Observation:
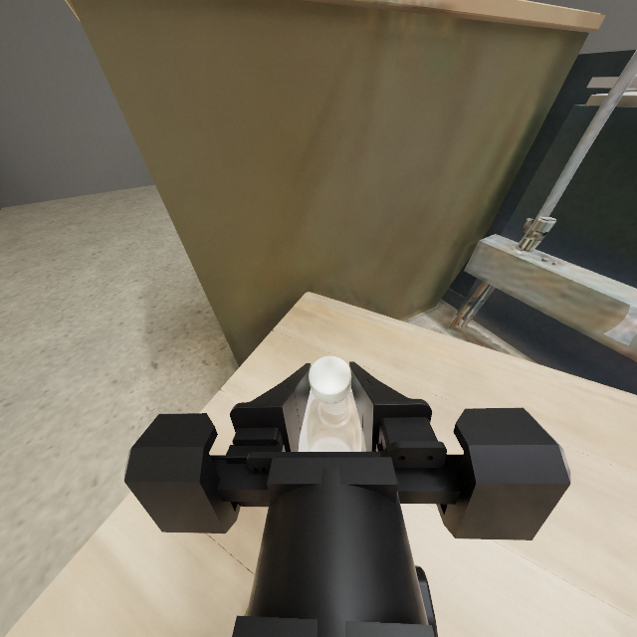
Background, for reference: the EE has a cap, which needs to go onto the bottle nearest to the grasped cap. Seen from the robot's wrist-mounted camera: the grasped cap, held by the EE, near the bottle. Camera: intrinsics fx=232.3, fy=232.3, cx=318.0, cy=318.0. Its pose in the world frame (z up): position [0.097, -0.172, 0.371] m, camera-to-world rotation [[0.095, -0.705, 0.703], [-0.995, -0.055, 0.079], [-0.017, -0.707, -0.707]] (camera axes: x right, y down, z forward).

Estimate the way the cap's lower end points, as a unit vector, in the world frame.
[0.10, -0.06, -0.99]
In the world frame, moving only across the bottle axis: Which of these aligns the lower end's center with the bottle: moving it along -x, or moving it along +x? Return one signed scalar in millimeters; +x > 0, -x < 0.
-6.3
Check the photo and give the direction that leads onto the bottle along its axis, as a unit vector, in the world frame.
[0.00, 0.00, -1.00]
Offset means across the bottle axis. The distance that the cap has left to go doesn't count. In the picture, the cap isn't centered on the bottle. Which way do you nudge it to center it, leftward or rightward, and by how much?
Rightward, 4.2 mm
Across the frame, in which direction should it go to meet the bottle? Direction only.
right
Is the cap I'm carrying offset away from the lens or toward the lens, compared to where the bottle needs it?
It's offset away from the lens.
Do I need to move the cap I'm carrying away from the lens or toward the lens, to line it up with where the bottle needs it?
I need to move it toward the lens.
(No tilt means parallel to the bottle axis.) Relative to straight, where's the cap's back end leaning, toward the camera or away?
It's leaning toward the camera.
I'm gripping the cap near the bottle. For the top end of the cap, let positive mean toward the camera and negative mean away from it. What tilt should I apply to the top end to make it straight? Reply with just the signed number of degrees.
-5
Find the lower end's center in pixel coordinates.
[330, 384]
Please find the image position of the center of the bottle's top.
[335, 399]
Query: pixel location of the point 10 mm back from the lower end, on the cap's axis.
[330, 379]
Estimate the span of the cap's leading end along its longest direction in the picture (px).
40
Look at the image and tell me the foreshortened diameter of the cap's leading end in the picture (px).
38
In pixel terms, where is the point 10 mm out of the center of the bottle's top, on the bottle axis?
[335, 394]
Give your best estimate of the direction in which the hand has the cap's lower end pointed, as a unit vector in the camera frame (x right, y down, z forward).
[0.08, 0.64, 0.76]
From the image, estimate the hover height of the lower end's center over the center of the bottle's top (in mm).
12.8
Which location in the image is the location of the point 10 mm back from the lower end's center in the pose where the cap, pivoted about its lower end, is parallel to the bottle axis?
[331, 378]
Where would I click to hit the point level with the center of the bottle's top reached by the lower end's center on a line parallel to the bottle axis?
[330, 392]
